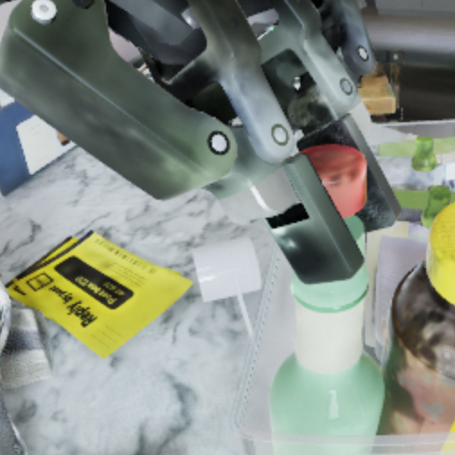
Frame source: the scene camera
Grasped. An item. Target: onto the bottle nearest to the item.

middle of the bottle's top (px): x=329, y=228
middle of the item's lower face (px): x=328, y=199
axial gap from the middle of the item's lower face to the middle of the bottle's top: 10.4 mm
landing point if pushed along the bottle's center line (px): x=329, y=227

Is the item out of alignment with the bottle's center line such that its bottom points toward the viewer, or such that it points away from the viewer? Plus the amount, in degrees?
toward, 1.3°

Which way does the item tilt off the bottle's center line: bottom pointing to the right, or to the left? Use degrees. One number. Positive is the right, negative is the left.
+2.1
